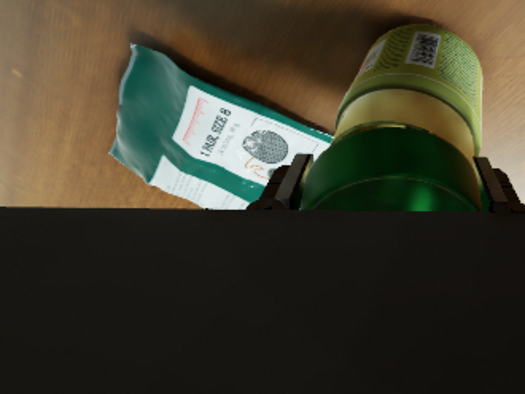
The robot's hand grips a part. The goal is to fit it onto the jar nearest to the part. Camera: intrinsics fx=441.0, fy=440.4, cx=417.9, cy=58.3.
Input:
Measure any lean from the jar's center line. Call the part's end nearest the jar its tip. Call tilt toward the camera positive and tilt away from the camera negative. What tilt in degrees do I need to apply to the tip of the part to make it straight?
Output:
+6°
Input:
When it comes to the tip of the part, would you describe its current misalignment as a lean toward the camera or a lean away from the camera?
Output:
Away
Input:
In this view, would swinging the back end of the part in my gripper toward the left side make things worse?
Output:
No
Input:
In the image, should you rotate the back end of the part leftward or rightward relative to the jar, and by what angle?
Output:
Leftward, 10°
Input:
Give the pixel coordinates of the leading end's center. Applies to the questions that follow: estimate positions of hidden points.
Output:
(392, 195)
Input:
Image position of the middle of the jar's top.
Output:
(396, 178)
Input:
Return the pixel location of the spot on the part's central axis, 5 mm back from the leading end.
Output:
(392, 205)
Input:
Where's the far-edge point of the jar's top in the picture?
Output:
(384, 223)
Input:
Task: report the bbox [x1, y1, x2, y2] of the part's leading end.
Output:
[304, 127, 478, 252]
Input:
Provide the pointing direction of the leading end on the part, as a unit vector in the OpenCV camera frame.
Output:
[-0.05, -0.49, 0.87]
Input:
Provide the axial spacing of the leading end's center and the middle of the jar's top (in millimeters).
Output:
9.3
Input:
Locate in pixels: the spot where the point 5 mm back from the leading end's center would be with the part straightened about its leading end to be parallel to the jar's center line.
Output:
(389, 206)
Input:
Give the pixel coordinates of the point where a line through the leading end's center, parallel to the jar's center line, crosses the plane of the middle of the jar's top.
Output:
(396, 178)
